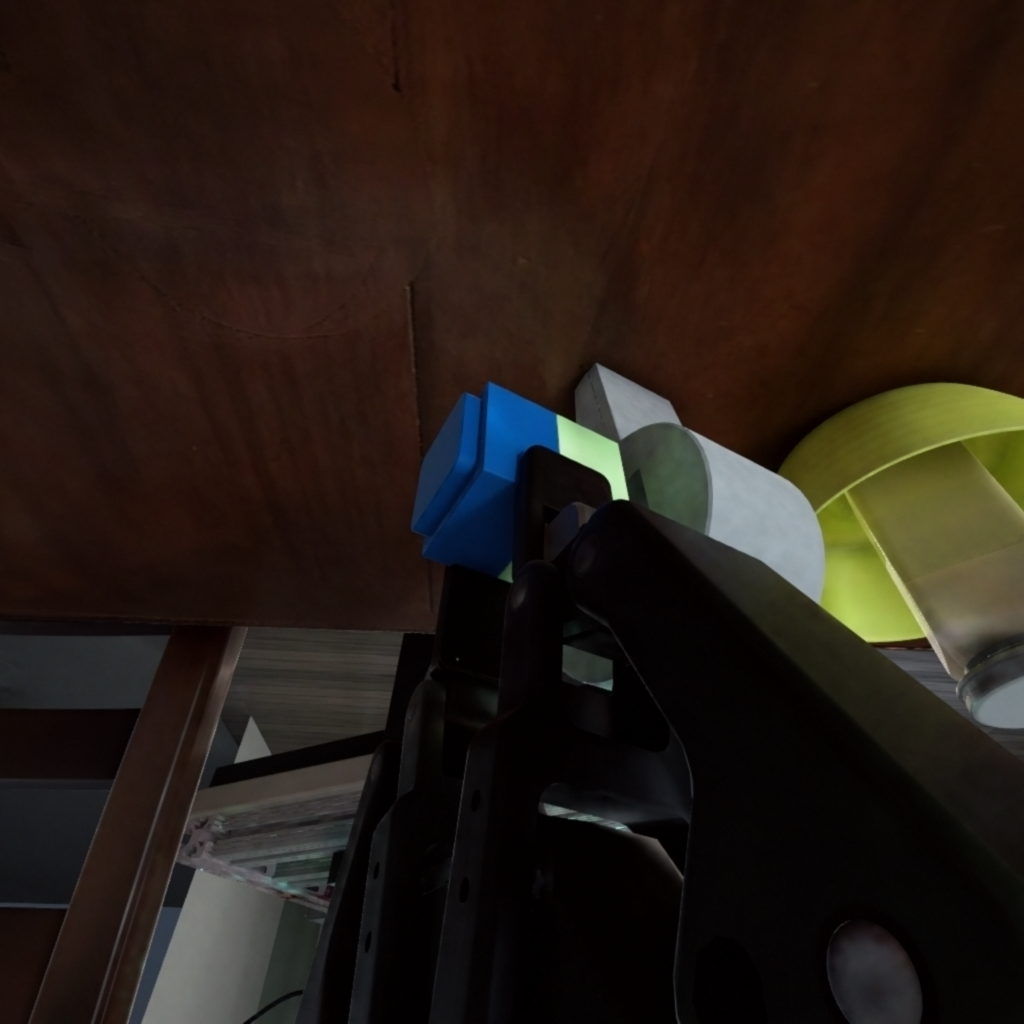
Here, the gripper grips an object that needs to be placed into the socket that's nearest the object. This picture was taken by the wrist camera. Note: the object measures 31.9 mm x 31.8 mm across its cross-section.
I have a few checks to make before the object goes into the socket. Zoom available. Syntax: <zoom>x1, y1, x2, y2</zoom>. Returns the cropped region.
<zoom>340, 330, 780, 770</zoom>
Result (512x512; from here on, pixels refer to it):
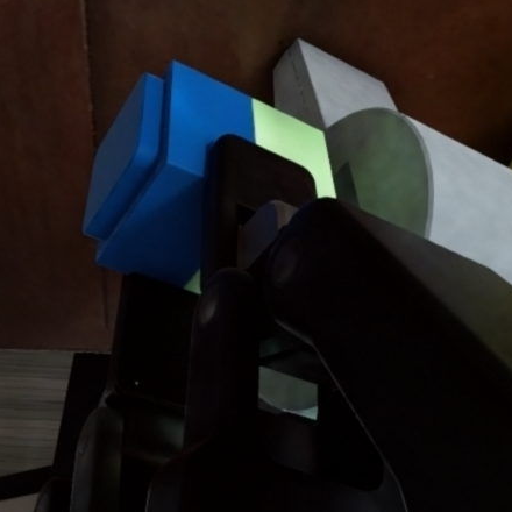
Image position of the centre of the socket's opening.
[316, 251]
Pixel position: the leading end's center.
[289, 224]
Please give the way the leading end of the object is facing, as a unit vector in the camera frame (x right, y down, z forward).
[0.87, 0.34, 0.35]
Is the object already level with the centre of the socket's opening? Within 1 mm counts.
No
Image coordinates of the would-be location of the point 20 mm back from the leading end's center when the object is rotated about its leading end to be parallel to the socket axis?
[211, 192]
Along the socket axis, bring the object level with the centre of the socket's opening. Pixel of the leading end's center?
[327, 240]
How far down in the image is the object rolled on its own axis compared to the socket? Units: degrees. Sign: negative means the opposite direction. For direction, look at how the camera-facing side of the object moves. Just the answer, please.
1
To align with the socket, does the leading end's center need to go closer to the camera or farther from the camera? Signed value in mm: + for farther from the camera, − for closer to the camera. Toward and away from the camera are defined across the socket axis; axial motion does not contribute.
2.8
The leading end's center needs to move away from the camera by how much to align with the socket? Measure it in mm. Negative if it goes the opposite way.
2.8
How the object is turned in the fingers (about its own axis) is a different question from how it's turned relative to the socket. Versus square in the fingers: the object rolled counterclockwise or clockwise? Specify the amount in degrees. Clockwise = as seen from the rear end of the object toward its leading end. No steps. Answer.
1 deg clockwise
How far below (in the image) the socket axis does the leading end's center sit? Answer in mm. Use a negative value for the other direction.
-3.4
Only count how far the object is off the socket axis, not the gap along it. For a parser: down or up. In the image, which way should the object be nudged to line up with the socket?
down
